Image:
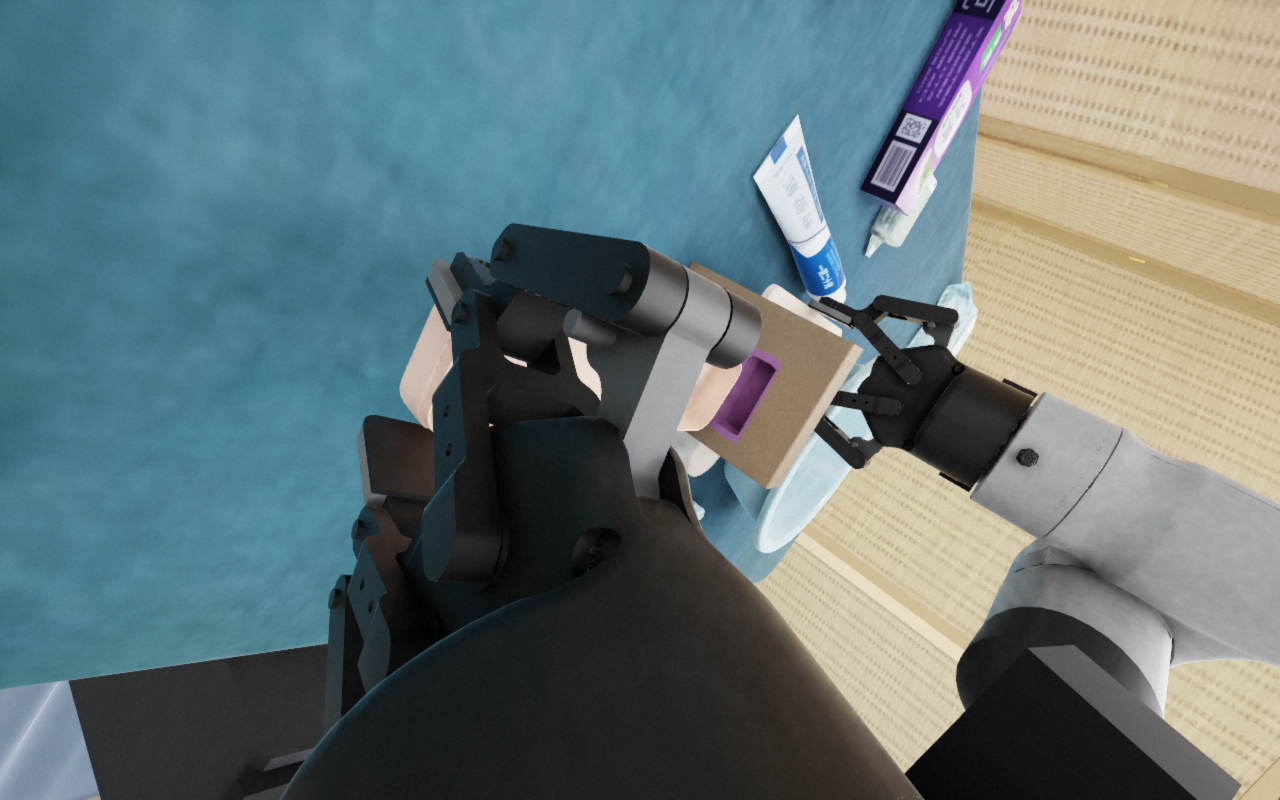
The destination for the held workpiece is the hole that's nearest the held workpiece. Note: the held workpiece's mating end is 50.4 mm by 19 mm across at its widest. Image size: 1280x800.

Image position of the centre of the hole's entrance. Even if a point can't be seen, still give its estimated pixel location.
[744, 395]
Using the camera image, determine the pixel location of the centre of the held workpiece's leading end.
[715, 389]
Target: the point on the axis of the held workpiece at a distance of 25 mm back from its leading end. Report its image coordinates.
[695, 387]
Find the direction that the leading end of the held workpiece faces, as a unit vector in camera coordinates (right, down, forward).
[0.55, 0.04, 0.83]
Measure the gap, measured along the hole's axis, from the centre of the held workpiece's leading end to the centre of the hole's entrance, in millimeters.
32.1
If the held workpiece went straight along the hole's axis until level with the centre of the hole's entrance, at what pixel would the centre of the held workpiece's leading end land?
[736, 393]
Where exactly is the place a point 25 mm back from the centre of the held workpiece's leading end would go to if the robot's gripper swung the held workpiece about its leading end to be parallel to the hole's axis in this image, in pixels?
[695, 386]
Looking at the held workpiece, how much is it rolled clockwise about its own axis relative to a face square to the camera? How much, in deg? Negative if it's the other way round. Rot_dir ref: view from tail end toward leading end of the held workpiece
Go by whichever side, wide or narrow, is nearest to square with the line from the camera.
27.6
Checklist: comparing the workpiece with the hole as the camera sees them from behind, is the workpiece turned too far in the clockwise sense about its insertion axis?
Yes
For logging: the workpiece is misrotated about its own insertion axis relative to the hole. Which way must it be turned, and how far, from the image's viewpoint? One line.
counterclockwise 3.8 degrees
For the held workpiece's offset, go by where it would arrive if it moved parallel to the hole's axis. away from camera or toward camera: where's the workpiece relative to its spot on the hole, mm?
away from camera, 5.4 mm
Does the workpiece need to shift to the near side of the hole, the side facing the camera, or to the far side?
near
